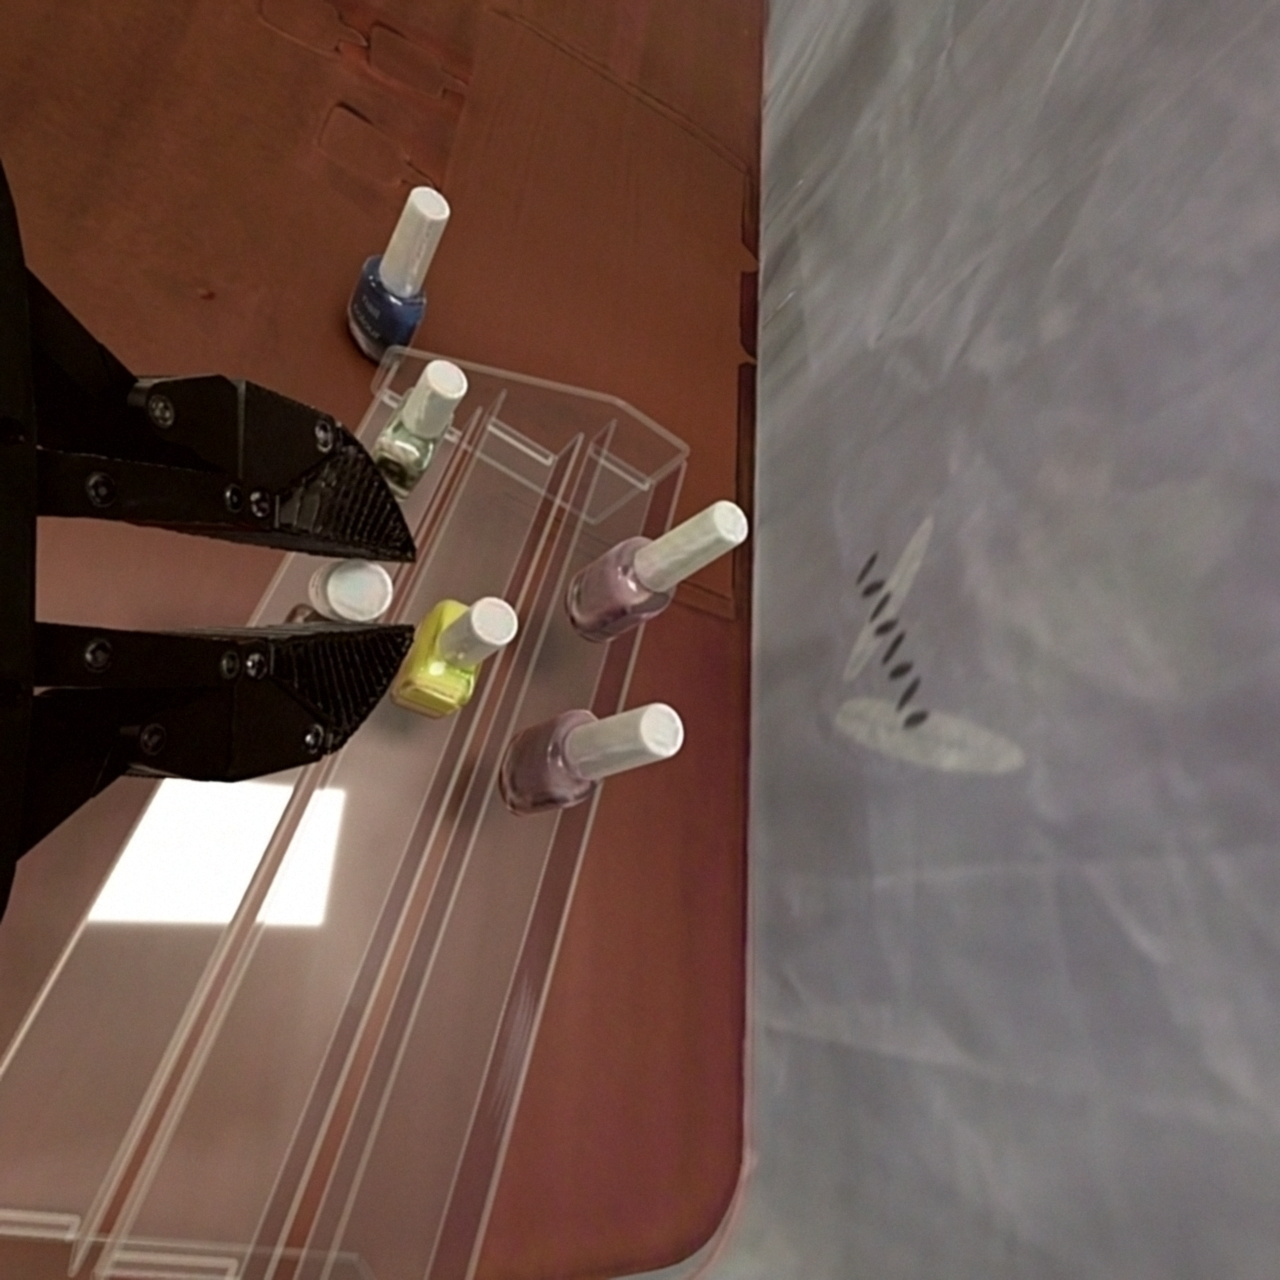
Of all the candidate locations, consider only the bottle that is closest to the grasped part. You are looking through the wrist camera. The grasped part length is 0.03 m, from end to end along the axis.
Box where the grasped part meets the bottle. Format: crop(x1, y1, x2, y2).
crop(220, 440, 450, 670)
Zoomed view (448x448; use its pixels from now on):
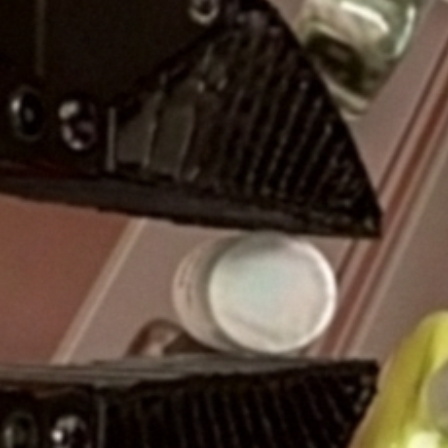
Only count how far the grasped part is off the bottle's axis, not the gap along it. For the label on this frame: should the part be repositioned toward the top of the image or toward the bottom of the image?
Bottom
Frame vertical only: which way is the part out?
Toward the top
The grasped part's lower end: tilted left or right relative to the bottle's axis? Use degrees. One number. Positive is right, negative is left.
0
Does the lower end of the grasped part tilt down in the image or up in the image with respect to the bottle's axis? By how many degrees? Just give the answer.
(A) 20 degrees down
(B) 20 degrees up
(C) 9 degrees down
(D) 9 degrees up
B
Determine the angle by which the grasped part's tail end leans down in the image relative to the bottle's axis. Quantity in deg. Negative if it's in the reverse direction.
+20
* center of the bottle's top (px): (202, 365)
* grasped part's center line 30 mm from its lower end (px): (272, 293)
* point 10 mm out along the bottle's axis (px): (215, 345)
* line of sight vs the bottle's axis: 20 degrees
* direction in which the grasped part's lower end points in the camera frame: [-0.52, -0.06, 0.85]
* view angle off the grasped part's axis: 8 degrees
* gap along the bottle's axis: 23.6 mm
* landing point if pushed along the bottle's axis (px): (201, 343)
